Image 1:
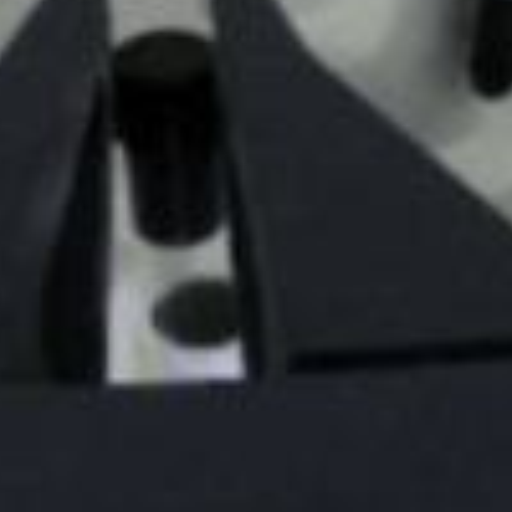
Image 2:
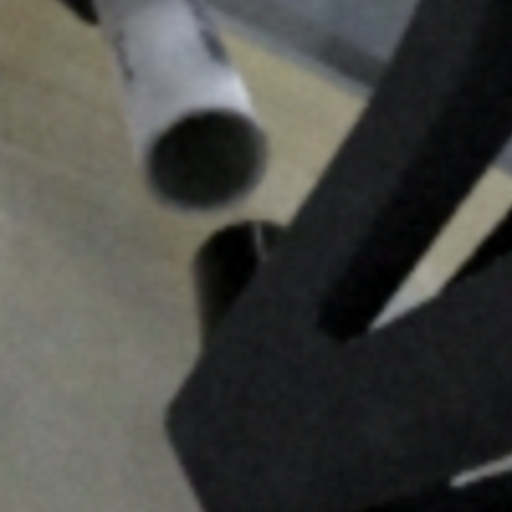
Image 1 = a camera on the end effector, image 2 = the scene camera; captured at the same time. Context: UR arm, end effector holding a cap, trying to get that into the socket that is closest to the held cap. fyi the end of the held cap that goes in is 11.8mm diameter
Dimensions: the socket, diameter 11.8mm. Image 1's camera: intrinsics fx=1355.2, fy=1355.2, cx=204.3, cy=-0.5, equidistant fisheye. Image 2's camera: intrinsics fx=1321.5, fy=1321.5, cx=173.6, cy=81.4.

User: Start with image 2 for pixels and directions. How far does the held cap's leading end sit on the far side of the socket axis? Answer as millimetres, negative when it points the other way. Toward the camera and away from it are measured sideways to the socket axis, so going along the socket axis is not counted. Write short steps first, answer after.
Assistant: Image 2: leading end at (249,265), socket at (205,162)
Image 1: leading end at (179,221), socket at (204,311)
Let g be the gap along the axis, d the offset away from image 2's camera, and s the offset to the right in image 2
s ≈ 0.7 mm
In image 2 it looks 10.8 mm out along the axis: 0.56 g + 0.83 d = 10.8
In image 1 it looks -2.1 mm across the axis (right is positive): -0.96 d - 0.27 s = -2.1
Solving: g = 16.3 mm, d = 2.0 mm
Final answer: 2.0
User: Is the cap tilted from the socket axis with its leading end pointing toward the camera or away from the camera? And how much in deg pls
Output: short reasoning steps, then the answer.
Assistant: If it were straight, the cap would be seen about 39° from end-on
It's seen about 40° from end-on
Its back end leans 40 - 39 = 1° away from the camera, so its leading end points toward the camera
Final answer: Toward, 1°
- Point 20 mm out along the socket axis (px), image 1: (193,197)
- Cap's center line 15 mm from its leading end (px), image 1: (169,119)
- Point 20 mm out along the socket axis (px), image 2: (245,275)
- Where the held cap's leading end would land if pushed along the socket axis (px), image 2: (216,174)
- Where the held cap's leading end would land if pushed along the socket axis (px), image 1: (189,313)
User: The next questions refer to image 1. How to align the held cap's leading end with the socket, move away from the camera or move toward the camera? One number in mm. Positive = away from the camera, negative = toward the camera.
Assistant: 0.1
